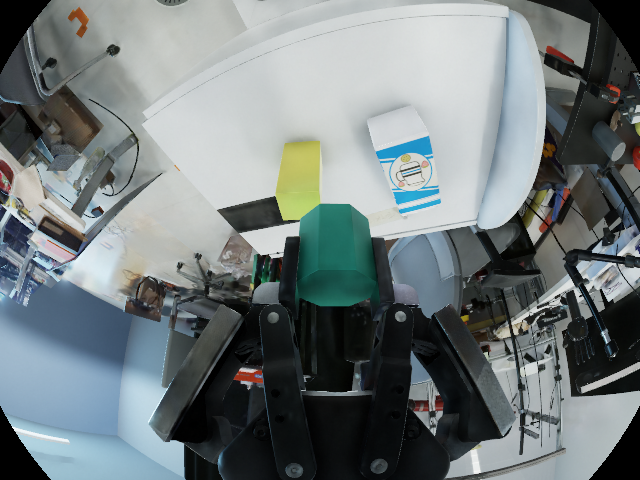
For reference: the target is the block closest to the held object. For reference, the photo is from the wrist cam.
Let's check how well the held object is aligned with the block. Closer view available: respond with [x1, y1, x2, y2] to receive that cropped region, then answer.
[230, 110, 440, 320]
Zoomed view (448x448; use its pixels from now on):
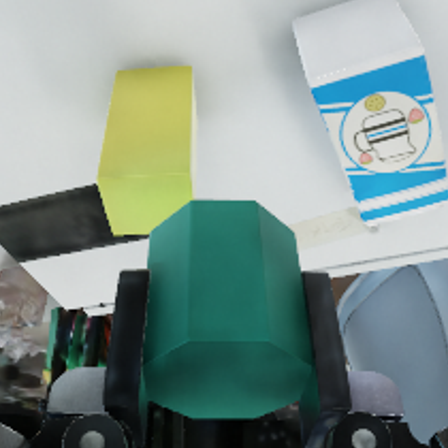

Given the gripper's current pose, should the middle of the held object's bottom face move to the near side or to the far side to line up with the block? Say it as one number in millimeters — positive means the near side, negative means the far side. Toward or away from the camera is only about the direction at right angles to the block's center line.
-18.8

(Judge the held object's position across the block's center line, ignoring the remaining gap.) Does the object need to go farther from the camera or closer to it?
Farther from the camera, by 18.8 mm.

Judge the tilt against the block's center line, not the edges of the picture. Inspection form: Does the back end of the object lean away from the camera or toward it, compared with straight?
The back end leans 5.4° toward the camera.

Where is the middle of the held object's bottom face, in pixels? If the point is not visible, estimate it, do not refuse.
(222, 251)

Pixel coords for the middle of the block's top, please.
(148, 207)

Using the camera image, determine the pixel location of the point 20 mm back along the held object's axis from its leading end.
(224, 313)

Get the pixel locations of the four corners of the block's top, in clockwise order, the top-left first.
(94, 179), (191, 173), (197, 233), (112, 236)

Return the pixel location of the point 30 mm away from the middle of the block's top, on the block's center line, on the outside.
(143, 285)

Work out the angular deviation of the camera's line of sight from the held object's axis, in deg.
48.7 deg

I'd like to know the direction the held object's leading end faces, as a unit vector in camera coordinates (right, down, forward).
[0.01, -0.78, 0.62]

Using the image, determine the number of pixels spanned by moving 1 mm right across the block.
3.1

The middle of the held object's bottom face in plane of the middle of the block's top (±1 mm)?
no

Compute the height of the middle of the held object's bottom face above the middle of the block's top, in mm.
30.5 mm

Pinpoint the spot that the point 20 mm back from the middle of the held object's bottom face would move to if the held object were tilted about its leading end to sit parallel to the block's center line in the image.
(224, 317)

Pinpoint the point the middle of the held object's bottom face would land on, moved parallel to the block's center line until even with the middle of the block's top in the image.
(219, 168)

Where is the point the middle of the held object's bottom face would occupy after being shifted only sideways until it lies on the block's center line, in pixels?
(142, 286)
